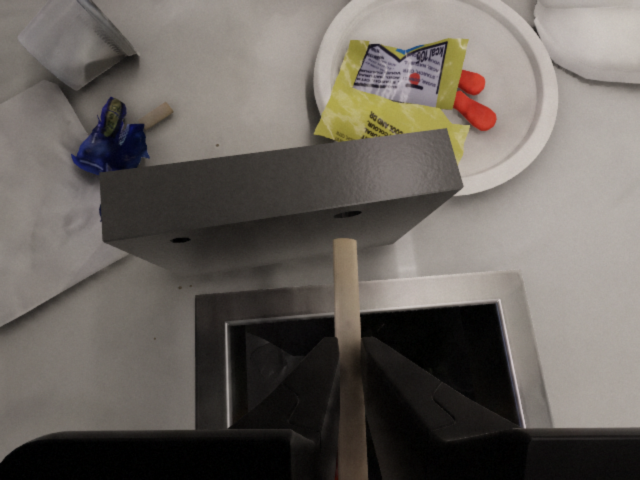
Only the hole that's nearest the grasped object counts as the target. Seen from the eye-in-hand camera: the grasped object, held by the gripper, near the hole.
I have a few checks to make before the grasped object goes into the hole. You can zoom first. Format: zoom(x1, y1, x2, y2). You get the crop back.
zoom(270, 160, 440, 330)
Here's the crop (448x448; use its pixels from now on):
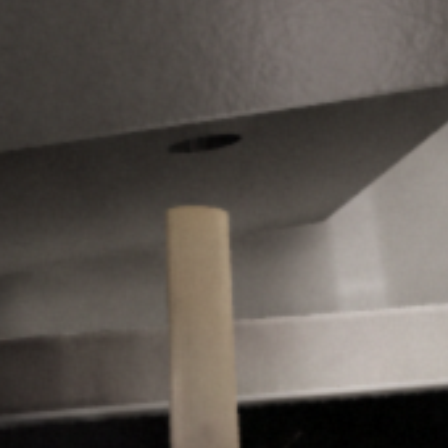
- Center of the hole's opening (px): (204, 143)
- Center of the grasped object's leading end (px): (196, 213)
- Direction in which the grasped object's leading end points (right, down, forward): [-0.01, -0.93, 0.36]
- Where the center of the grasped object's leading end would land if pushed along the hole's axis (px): (181, 140)
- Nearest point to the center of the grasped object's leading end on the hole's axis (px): (219, 214)
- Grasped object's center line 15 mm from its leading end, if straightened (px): (219, 325)
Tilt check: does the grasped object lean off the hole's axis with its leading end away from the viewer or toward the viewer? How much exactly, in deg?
9.6° away
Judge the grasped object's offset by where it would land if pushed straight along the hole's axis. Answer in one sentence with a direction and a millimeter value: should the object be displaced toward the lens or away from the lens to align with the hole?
It should be displaced 4.0 mm away from the lens.
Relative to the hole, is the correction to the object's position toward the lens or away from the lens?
Away from the lens
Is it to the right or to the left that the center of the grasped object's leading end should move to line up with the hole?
Right
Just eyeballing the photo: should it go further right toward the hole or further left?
It should go further right.
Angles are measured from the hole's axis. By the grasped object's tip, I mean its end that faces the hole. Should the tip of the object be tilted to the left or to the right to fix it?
The tip should be tilted to the left.
